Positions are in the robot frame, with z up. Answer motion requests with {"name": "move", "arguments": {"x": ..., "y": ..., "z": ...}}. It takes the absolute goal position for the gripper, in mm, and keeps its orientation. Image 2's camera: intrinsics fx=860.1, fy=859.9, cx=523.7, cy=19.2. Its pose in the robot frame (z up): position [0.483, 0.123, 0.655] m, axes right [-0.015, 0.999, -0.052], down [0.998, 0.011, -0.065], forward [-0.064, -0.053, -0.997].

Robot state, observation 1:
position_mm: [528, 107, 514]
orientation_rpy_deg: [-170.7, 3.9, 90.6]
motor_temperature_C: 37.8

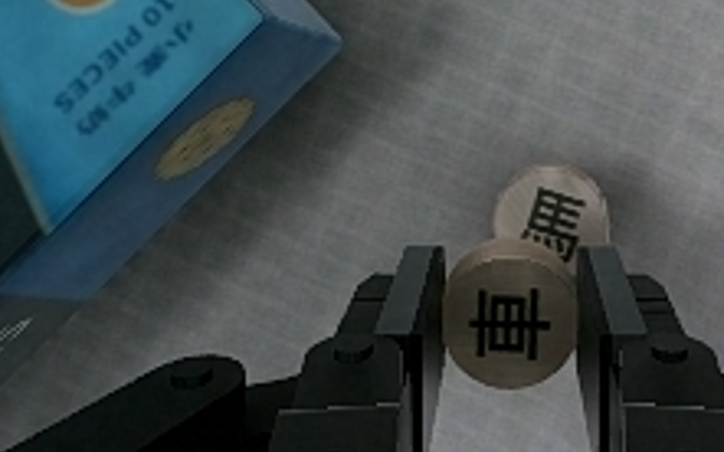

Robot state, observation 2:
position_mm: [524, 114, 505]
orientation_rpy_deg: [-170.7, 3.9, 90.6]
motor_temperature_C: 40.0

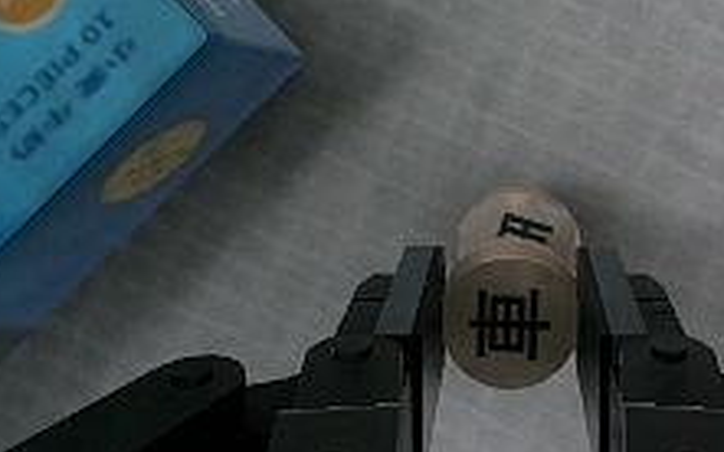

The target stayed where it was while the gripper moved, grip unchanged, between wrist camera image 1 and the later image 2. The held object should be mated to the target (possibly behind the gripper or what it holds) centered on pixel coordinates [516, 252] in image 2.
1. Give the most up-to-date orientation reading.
[-170.7, 3.9, 90.6]
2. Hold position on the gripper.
{"name": "move", "arguments": {"x": 524, "y": 114, "z": 505}}
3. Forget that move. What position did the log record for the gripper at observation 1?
[528, 107, 514]
